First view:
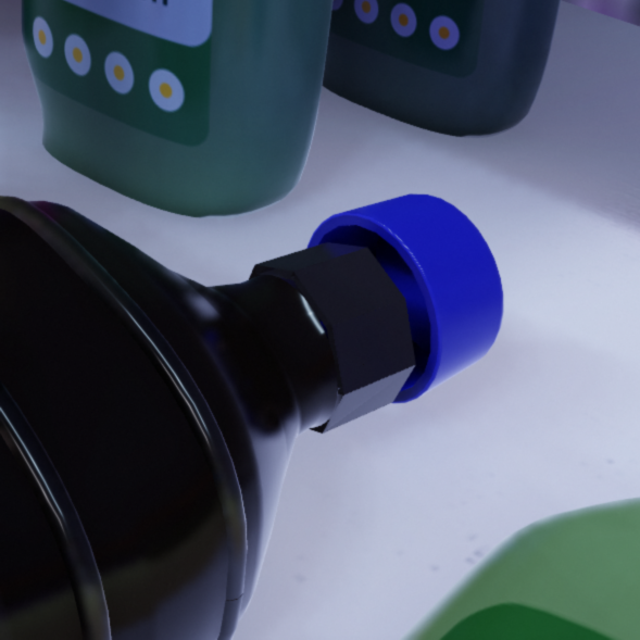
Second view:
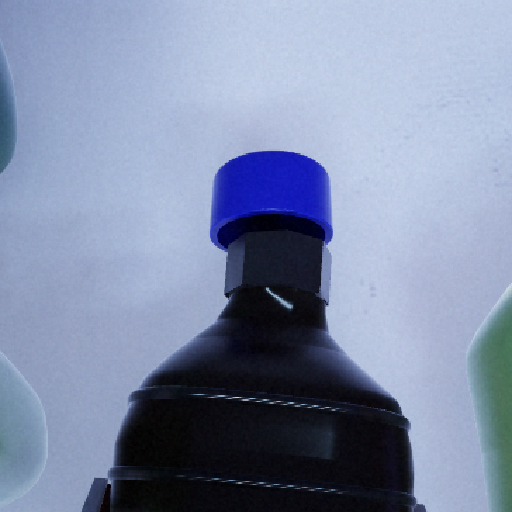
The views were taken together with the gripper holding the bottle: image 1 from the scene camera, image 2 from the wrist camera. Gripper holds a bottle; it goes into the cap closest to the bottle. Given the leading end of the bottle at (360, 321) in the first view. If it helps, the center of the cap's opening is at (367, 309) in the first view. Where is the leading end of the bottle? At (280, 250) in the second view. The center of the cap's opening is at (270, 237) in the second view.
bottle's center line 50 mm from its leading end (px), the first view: (50, 436)
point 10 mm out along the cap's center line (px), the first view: (319, 330)
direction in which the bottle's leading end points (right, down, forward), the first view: [0.69, -0.24, 0.69]
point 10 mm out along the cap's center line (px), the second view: (270, 273)
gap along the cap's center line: 3.8 mm
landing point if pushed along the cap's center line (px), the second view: (280, 236)
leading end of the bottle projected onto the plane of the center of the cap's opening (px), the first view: (378, 313)
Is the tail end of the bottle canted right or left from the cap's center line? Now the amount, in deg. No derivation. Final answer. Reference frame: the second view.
left, 4 degrees
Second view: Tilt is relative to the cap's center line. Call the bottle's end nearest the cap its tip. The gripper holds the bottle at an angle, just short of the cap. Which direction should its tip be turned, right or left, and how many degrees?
Left, 4 degrees
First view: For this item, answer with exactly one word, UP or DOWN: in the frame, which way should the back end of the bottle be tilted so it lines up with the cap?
DOWN
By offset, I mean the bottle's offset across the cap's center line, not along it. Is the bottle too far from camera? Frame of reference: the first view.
No
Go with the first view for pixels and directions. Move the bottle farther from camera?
Yes
